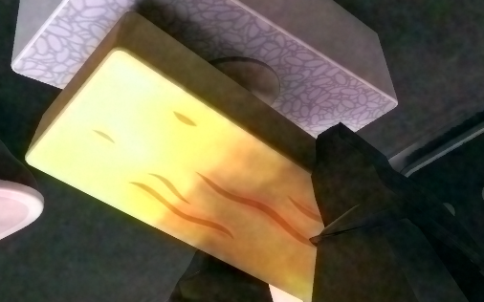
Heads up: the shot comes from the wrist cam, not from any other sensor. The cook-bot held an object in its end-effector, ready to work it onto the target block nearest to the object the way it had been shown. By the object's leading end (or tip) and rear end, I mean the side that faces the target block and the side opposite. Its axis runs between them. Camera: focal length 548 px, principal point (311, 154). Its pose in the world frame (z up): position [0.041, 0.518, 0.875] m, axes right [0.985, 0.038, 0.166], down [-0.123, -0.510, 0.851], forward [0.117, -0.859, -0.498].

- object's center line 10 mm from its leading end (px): (278, 226)
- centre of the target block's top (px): (232, 93)
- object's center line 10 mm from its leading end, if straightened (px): (284, 236)
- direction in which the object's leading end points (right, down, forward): [-0.07, -0.66, 0.75]
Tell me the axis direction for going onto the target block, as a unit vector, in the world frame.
[0.00, 0.00, -1.00]
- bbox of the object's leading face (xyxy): [40, 2, 457, 293]
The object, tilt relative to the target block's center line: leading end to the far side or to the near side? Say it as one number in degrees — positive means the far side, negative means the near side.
18
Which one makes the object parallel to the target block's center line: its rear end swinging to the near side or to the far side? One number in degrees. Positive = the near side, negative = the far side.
-18
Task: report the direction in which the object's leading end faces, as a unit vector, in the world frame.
[0.10, -0.31, -0.95]
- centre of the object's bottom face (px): (276, 184)
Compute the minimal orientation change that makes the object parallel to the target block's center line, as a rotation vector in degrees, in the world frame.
[18, 6, 0]
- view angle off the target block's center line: 53°
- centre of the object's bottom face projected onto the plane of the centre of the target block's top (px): (262, 90)
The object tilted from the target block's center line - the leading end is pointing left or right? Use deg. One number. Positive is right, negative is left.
5
